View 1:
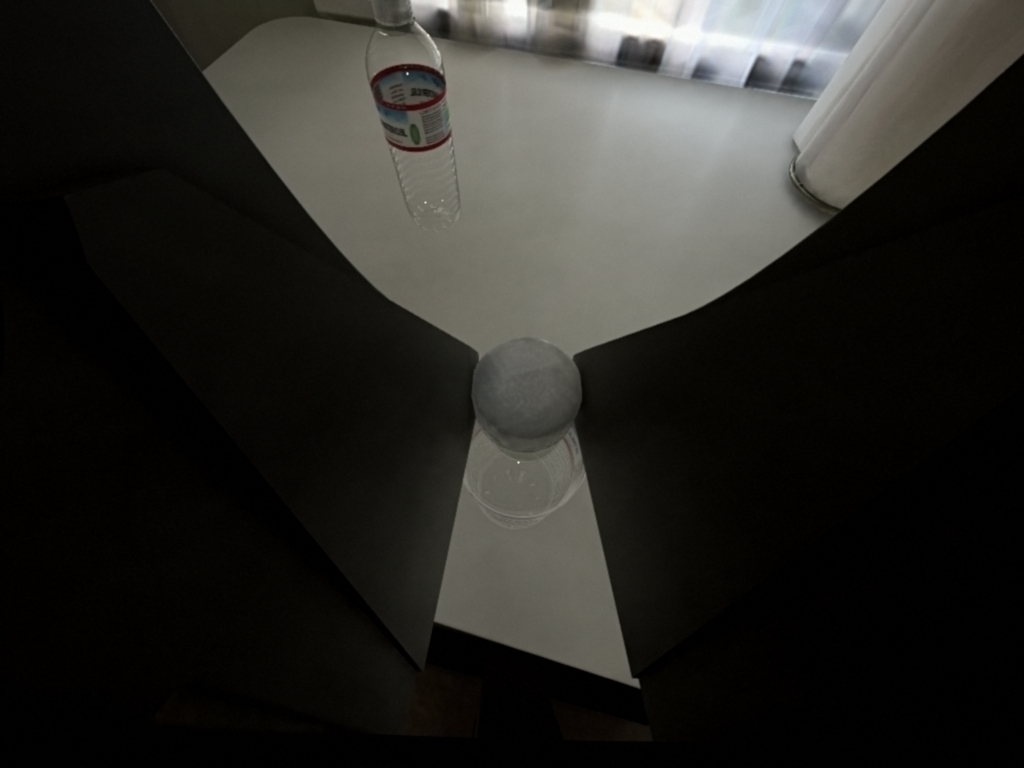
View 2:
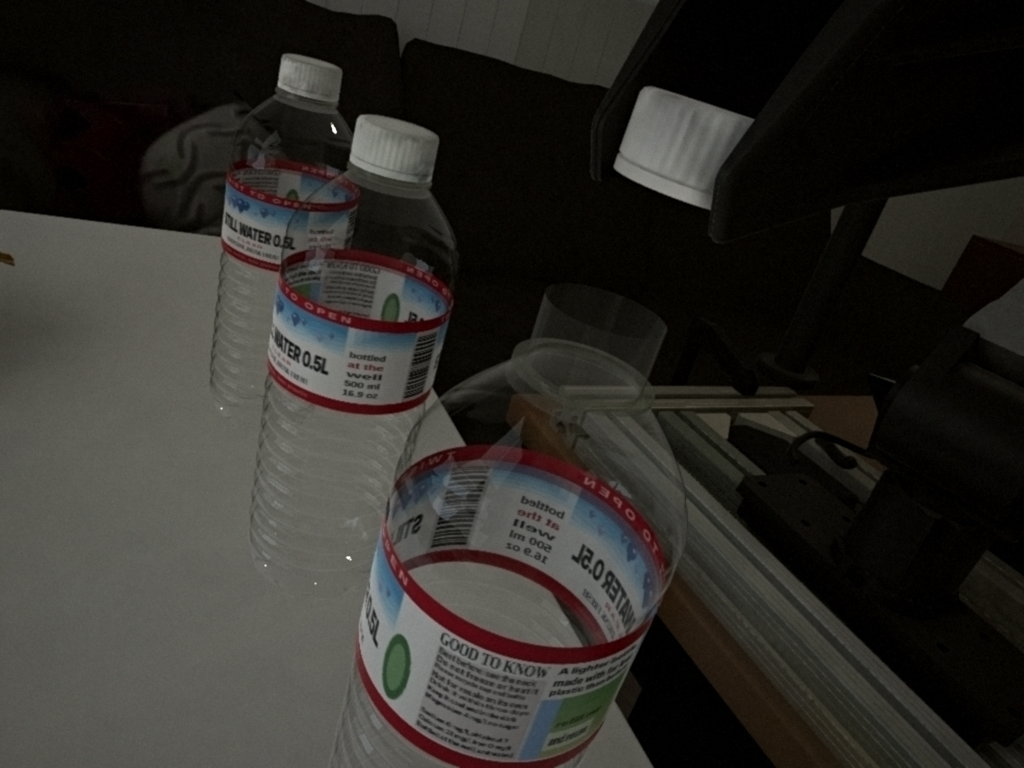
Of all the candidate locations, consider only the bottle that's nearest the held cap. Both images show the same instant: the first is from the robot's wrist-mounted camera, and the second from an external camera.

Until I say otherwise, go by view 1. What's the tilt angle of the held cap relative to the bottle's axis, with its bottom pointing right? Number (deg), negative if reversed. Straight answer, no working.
0

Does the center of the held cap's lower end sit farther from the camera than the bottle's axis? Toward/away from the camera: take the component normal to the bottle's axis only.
No

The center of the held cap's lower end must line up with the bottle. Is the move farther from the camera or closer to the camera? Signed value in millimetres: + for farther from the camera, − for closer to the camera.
8
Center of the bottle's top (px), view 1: x=526, y=422
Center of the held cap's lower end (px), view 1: x=524, y=404
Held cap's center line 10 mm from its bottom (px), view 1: x=526, y=391
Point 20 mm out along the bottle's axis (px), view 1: x=529, y=403
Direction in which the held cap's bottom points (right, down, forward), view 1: [-0.01, 0.40, 0.92]
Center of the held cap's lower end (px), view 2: x=688, y=190
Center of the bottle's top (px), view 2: x=584, y=370
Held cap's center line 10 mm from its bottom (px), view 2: x=710, y=135
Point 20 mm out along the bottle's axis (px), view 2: x=617, y=278
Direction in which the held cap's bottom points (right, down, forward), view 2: [-0.28, 0.86, 0.43]
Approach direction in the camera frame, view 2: [-0.27, 0.86, 0.43]
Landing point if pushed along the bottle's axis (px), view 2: x=618, y=374
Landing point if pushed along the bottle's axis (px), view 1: x=519, y=440

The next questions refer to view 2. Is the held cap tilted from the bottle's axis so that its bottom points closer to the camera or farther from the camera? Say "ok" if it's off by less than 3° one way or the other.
ok

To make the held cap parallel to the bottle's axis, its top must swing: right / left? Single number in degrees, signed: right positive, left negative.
-1

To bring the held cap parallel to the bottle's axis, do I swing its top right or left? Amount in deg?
1° left
